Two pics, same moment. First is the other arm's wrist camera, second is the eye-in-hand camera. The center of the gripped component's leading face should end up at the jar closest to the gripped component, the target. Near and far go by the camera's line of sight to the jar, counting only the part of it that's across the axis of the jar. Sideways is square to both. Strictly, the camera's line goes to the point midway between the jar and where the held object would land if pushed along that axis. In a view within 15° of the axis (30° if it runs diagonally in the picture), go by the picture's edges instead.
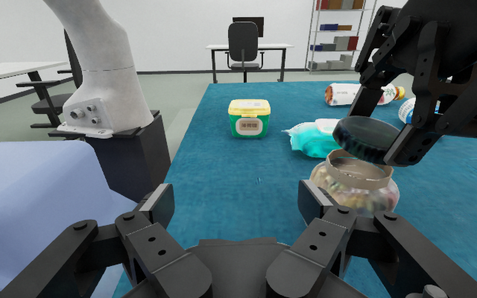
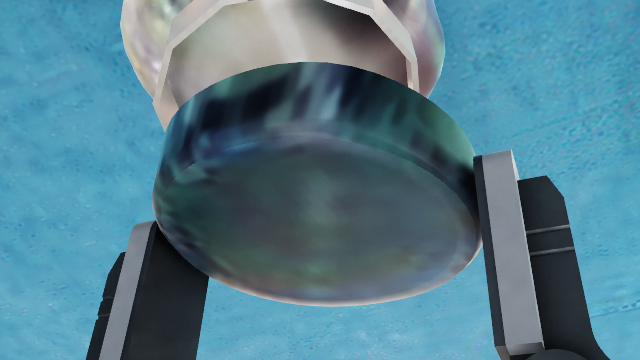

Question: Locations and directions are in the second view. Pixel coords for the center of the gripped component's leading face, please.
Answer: (322, 178)

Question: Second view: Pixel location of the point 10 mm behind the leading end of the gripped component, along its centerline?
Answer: (320, 218)

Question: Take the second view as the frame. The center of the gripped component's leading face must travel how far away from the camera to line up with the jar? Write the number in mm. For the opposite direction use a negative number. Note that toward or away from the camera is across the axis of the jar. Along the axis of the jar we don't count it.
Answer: -3

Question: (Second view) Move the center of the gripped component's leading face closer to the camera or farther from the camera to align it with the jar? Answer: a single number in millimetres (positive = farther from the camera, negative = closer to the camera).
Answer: -3

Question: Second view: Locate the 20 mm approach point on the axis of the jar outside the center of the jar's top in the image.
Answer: (290, 170)

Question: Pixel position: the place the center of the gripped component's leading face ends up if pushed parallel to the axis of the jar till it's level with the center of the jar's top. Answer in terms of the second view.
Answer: (318, 120)

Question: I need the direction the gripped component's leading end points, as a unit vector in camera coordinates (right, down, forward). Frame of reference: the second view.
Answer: [0.04, -0.81, 0.58]

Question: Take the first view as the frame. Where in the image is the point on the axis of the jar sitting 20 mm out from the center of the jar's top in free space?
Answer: (363, 145)

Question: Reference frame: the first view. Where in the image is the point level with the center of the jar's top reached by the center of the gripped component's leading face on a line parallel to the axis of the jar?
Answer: (361, 159)

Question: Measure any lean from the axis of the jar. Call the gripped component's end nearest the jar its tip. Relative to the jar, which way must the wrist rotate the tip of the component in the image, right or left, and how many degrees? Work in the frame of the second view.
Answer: Left, 5 degrees

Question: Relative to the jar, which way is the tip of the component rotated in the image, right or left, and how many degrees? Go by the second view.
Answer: Right, 5 degrees

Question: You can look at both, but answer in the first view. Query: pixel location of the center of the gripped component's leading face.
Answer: (366, 143)

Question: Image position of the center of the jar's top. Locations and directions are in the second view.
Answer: (289, 111)

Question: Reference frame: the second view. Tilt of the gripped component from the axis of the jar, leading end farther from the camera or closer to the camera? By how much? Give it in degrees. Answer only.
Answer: Closer, 11 degrees

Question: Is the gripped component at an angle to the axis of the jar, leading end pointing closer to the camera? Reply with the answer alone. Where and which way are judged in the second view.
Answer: Yes

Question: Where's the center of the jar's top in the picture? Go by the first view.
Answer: (358, 162)

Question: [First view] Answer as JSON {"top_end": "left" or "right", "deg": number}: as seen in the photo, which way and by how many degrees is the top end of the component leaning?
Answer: {"top_end": "right", "deg": 12}

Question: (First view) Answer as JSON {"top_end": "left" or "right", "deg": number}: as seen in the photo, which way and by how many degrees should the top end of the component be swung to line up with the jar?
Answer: {"top_end": "left", "deg": 12}

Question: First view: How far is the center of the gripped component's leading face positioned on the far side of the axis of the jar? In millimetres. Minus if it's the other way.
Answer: 7

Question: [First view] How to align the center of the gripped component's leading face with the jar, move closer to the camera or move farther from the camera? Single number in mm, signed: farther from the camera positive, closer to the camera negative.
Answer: -7
